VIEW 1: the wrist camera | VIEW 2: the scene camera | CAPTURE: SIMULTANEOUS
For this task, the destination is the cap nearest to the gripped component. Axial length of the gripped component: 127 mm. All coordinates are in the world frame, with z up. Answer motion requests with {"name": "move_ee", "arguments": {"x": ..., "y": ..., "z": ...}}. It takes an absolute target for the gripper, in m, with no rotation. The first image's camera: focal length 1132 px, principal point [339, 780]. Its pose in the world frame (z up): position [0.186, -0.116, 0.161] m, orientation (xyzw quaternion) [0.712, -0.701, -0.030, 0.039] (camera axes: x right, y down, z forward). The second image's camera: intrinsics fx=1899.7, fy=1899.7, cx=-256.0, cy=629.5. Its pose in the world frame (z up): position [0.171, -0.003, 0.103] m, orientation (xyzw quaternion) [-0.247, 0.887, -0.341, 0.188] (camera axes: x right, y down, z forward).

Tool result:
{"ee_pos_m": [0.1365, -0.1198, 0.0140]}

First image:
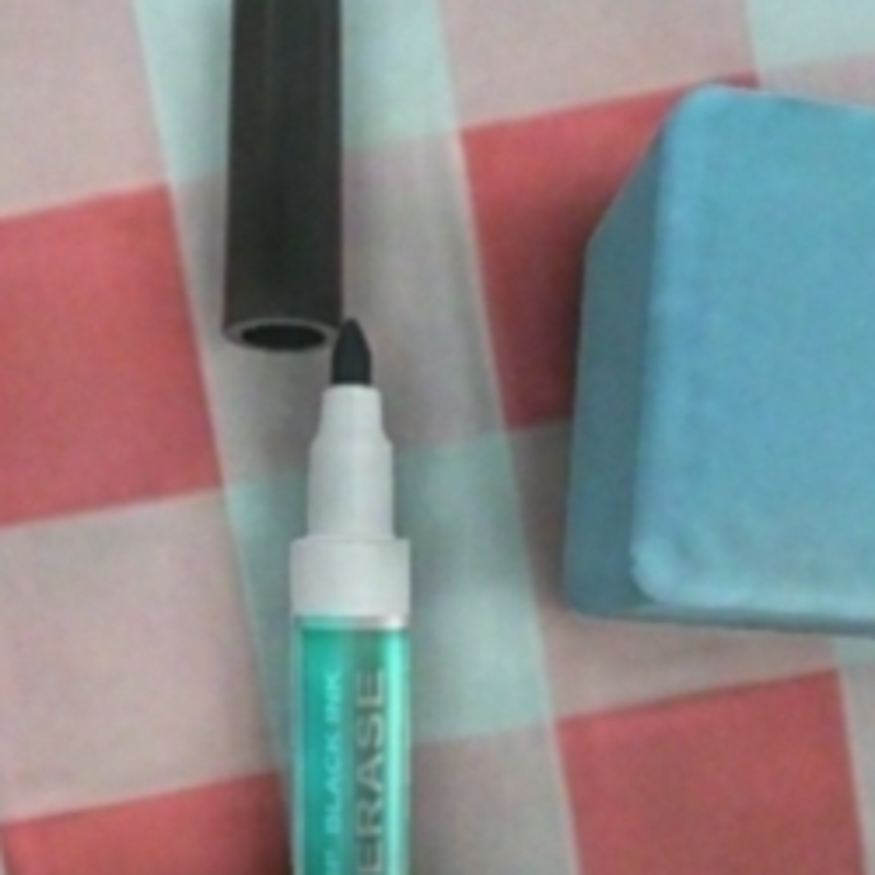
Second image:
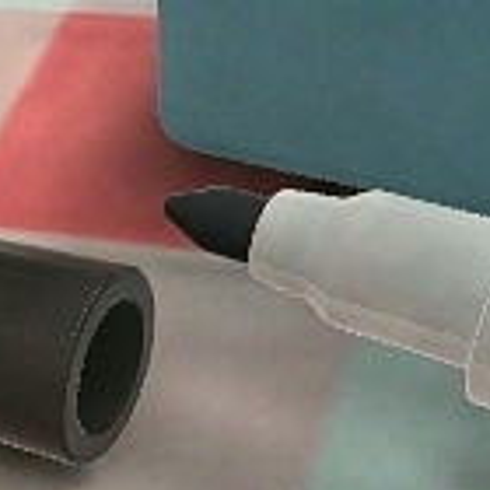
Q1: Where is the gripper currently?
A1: [0.1365, -0.1198, 0.0140]
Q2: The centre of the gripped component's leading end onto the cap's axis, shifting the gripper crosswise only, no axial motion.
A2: {"name": "move_ee", "arguments": {"x": 0.1365, "y": -0.1112, "z": 0.0041}}
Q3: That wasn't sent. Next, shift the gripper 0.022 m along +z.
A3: {"name": "move_ee", "arguments": {"x": 0.1365, "y": -0.1198, "z": 0.0360}}
